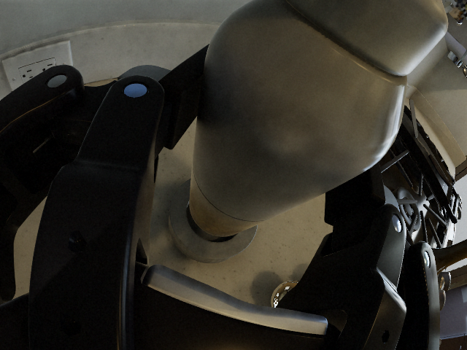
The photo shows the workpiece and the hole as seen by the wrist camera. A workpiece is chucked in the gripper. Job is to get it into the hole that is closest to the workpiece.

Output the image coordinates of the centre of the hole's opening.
(215, 213)
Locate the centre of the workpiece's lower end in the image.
(221, 204)
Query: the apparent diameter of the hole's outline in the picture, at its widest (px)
59 px
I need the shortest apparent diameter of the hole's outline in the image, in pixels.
53 px
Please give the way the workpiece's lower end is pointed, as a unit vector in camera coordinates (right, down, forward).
[-0.21, 0.36, 0.91]
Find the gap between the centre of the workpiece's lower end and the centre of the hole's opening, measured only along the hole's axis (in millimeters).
24.6 mm
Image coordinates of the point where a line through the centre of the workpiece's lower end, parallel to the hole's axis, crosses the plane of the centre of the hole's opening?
(215, 213)
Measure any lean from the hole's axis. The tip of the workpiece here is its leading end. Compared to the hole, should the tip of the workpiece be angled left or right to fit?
Left.
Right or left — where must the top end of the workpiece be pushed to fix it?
It must be pushed to the right.
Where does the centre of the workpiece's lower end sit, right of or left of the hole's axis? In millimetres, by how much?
left, 0.5 mm
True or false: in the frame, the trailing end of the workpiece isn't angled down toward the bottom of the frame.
False
